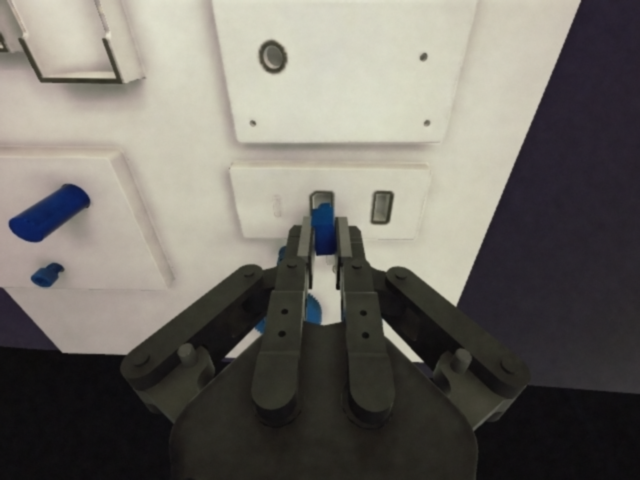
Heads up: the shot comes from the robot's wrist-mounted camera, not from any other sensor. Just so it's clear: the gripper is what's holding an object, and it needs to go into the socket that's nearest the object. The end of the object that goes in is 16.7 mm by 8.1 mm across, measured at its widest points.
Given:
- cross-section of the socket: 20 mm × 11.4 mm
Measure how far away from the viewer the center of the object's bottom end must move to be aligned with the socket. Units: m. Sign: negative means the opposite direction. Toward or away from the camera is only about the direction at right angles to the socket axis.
-0.002
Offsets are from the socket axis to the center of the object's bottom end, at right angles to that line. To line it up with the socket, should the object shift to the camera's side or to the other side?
the camera's side
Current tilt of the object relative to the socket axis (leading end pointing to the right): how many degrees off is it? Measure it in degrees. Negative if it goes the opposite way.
0.4
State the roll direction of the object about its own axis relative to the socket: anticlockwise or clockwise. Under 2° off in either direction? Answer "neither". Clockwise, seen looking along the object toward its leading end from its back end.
anticlockwise
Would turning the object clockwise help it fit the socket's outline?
Yes.
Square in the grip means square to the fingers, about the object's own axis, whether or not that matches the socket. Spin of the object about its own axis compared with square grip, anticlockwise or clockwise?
anticlockwise
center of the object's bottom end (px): (325, 214)
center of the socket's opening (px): (321, 207)
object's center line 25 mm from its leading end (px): (324, 239)
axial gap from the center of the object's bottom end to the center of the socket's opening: 0.005 m
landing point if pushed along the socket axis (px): (325, 210)
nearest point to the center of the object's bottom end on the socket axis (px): (321, 211)
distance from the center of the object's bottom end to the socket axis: 0.003 m
